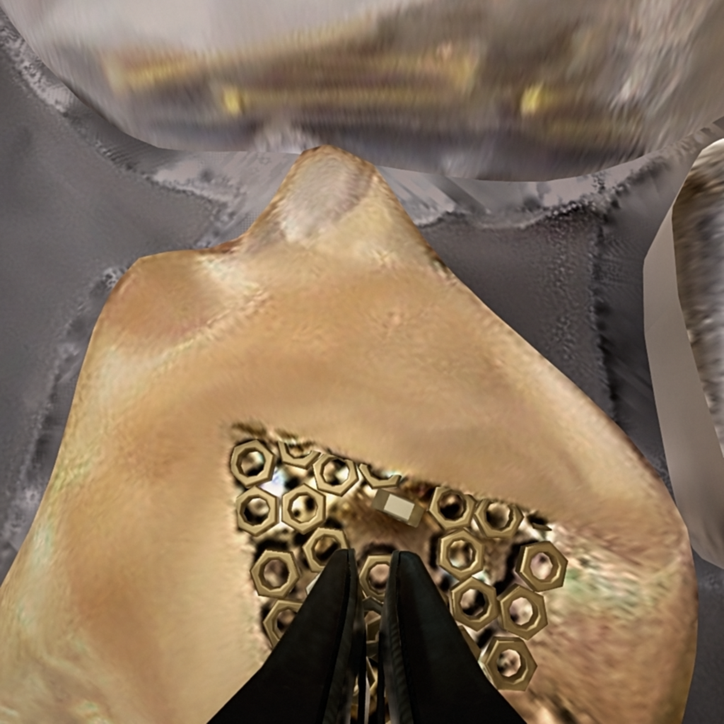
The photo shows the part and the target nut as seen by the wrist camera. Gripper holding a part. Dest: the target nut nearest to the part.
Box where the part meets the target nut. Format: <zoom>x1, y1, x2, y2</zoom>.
<zoom>300, 484, 540, 724</zoom>
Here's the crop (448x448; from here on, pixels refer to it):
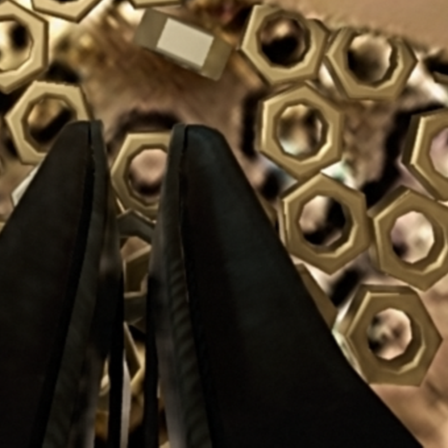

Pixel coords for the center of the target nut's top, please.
(91, 362)

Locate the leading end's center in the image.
(130, 263)

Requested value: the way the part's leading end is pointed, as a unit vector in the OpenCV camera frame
[0.02, 0.32, 0.95]

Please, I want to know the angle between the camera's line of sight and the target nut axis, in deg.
12

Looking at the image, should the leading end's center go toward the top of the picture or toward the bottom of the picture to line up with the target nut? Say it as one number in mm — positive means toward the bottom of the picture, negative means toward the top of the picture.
9

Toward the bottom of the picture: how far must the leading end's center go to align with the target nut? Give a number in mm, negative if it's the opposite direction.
9

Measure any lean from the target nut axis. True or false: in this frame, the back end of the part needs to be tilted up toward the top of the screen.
False

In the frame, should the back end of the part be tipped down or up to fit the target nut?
down
